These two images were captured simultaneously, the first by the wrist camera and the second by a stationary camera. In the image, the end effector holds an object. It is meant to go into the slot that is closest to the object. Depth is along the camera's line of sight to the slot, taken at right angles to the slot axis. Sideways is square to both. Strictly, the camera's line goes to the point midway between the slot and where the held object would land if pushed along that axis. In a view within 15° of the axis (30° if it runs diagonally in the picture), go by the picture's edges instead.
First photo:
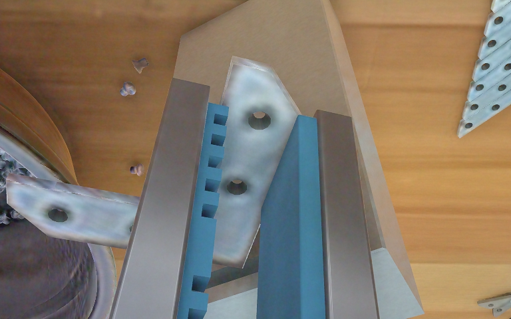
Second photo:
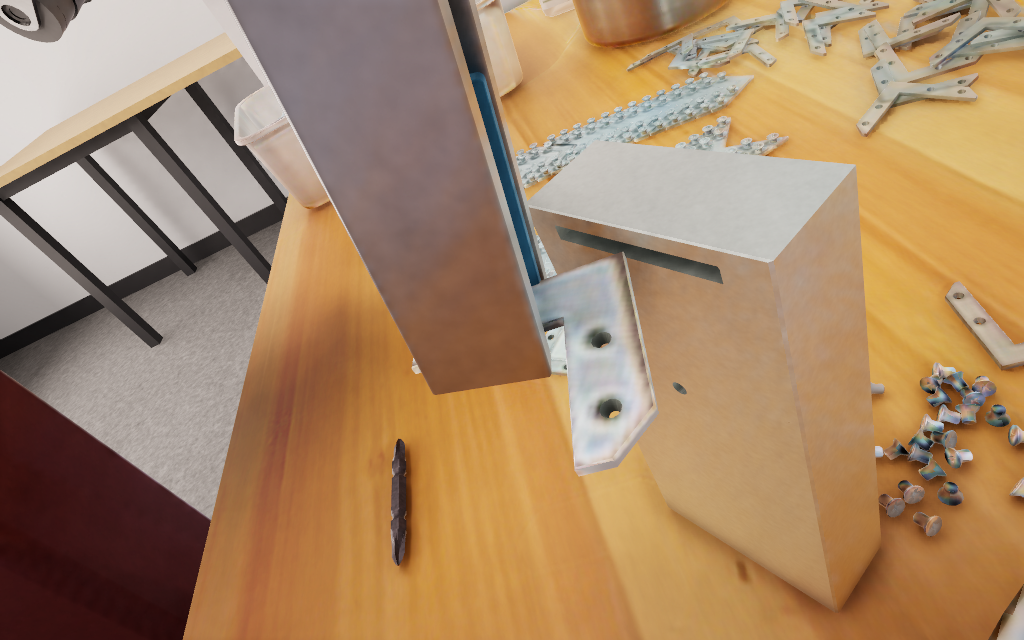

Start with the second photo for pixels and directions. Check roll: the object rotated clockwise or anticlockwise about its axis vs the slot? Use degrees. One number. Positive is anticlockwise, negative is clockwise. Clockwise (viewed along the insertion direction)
1
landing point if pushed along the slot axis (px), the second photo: (628, 250)
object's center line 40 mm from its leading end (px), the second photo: (486, 408)
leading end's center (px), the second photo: (624, 254)
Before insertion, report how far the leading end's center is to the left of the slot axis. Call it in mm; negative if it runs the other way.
0.2
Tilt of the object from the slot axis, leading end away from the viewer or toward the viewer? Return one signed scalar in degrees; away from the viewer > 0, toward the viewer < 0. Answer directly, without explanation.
0
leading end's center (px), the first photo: (242, 265)
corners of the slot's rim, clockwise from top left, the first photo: (163, 288), (335, 229), (338, 245), (161, 304)
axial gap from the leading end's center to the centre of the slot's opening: 1.1 mm
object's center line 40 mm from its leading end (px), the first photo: (115, 128)
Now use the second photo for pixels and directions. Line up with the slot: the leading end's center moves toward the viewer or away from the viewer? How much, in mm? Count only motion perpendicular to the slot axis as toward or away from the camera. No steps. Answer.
toward, 0.1 mm
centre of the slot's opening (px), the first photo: (244, 268)
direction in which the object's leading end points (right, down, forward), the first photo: [0.50, 0.66, 0.56]
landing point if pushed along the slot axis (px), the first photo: (245, 268)
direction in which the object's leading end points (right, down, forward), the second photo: [0.65, -0.69, 0.31]
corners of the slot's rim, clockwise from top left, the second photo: (554, 225), (719, 266), (723, 284), (560, 239)
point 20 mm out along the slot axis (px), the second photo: (560, 320)
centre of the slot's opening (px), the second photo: (628, 251)
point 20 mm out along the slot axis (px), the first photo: (191, 210)
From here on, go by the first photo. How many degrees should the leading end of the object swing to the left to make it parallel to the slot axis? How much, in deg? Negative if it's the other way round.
0
